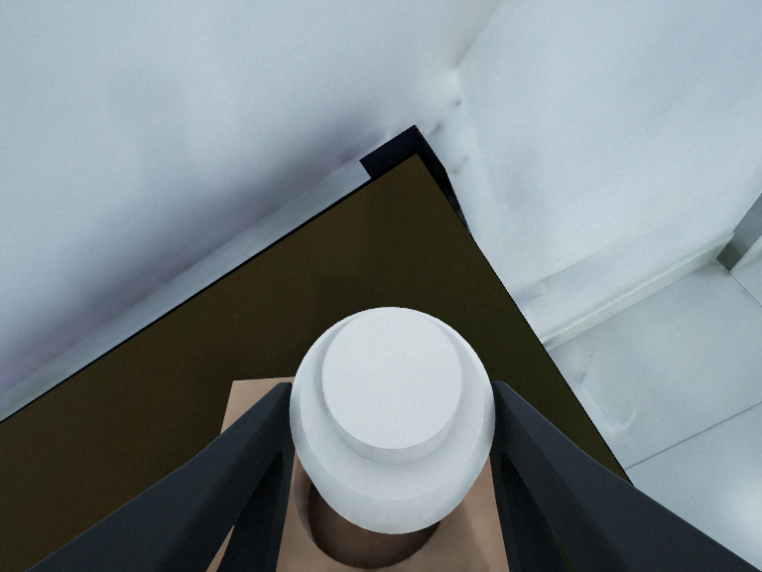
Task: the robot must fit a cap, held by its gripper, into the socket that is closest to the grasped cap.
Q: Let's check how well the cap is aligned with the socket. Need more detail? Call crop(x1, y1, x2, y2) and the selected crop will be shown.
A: crop(170, 232, 510, 572)
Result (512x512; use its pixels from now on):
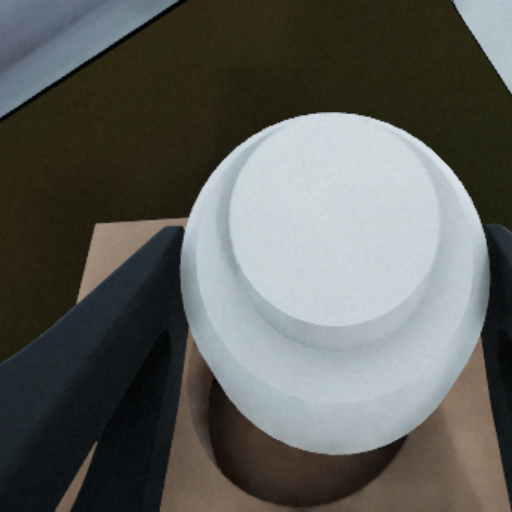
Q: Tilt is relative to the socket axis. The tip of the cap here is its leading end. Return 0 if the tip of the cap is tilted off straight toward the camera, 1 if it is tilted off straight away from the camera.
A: 1
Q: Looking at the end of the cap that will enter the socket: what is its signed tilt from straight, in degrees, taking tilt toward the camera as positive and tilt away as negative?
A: -10°
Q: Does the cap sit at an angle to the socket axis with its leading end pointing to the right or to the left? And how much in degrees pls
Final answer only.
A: left, 1°
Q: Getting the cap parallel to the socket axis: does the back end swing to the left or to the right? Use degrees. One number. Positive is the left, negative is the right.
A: 1
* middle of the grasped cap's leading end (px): (334, 290)
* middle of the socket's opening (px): (303, 363)
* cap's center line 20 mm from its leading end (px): (332, 248)
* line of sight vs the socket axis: 21°
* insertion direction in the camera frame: [0.08, 0.69, 0.72]
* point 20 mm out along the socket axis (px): (292, 319)
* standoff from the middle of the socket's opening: 30 mm
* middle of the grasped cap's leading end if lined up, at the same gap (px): (285, 292)
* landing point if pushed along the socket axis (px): (343, 361)
